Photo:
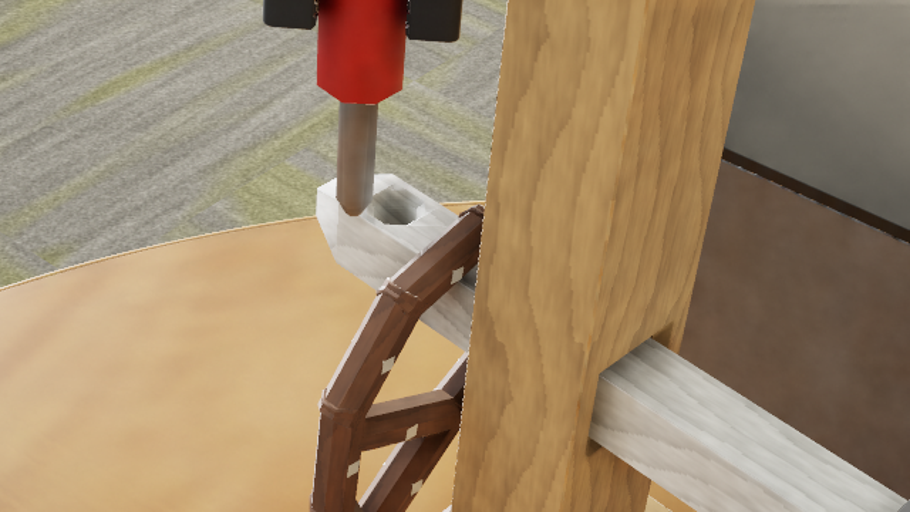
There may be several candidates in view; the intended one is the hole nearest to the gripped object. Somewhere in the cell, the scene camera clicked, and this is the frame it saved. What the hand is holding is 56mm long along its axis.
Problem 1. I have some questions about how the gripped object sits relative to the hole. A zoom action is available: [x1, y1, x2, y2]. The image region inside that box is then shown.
[230, 80, 480, 330]
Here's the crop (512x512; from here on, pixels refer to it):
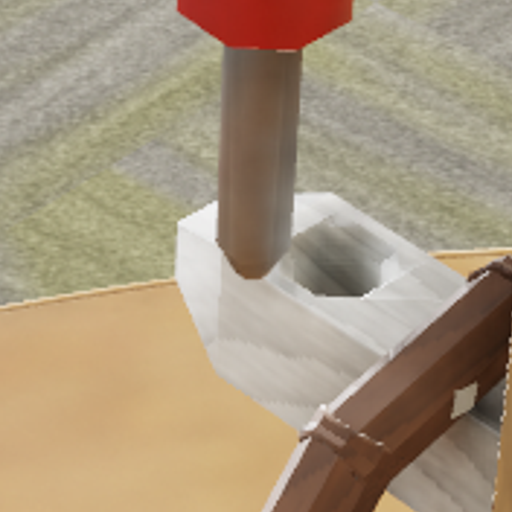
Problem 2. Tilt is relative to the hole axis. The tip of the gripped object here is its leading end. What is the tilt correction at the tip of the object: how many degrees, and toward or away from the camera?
4.3° toward the camera
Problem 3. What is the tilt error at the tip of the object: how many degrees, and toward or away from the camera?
4.3° away from the camera
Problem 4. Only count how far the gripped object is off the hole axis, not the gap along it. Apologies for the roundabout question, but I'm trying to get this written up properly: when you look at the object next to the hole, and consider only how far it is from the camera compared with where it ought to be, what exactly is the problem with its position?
It's too close to the camera
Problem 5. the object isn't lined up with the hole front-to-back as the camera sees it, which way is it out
forward, toward the camera
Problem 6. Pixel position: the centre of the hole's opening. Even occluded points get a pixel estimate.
(338, 261)
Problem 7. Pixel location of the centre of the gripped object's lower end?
(252, 271)
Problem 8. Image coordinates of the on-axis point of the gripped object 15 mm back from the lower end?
(259, 125)
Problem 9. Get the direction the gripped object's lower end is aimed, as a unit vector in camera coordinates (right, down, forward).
[-0.08, 0.73, 0.68]
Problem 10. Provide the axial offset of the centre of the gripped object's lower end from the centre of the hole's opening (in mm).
1.8
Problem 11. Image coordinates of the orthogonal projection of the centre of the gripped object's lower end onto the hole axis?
(340, 243)
